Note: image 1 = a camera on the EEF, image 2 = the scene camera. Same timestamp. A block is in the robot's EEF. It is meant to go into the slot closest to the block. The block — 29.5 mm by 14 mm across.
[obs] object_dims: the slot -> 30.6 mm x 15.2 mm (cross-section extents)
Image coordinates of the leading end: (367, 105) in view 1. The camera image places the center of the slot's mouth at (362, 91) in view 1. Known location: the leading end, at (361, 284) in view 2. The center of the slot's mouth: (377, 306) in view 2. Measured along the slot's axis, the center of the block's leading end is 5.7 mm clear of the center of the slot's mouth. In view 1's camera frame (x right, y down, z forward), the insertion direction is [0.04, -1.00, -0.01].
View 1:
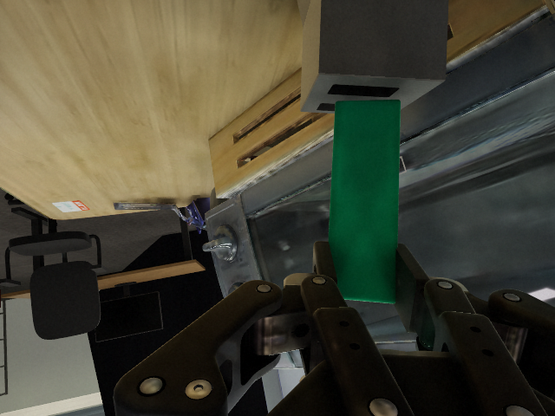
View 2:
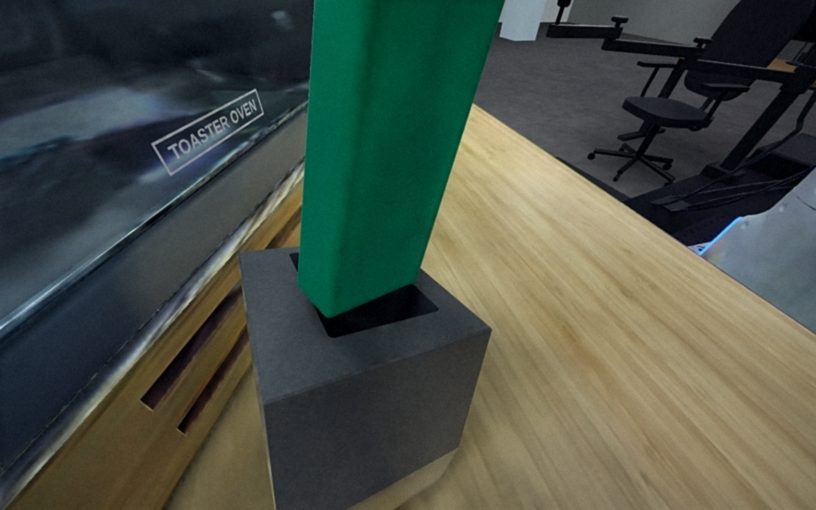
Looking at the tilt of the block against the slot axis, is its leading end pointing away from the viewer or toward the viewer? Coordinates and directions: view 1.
away
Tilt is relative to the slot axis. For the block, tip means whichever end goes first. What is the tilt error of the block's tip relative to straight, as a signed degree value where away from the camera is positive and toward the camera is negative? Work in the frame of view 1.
+10°
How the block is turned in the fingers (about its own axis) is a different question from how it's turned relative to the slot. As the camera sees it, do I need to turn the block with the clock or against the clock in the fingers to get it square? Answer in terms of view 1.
with
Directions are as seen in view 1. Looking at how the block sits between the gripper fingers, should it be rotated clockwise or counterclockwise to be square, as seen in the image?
Clockwise
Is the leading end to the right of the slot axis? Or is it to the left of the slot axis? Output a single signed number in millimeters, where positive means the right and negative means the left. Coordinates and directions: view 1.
2.5
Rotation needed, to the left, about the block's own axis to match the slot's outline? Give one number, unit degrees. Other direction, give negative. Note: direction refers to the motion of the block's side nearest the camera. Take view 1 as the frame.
-16
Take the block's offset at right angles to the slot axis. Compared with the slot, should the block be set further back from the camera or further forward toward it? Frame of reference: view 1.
Further forward
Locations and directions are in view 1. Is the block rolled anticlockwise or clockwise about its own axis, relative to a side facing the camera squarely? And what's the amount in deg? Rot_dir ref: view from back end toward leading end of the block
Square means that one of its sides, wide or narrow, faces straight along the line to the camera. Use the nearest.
0°
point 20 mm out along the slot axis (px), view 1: (360, 134)
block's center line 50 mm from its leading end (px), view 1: (363, 209)
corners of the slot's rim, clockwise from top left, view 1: (333, 84), (400, 87), (388, 97), (326, 94)
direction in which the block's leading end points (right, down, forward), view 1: [0.07, -0.98, 0.16]
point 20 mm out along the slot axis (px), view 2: (383, 237)
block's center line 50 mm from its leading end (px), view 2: (405, 65)
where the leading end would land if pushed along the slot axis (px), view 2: (360, 302)
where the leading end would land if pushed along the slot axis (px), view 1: (367, 93)
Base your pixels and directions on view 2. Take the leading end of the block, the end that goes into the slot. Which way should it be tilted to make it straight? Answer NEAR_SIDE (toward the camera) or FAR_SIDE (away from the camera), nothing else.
NEAR_SIDE
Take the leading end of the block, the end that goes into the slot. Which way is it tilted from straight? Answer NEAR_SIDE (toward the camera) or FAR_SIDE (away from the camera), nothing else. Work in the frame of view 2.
FAR_SIDE
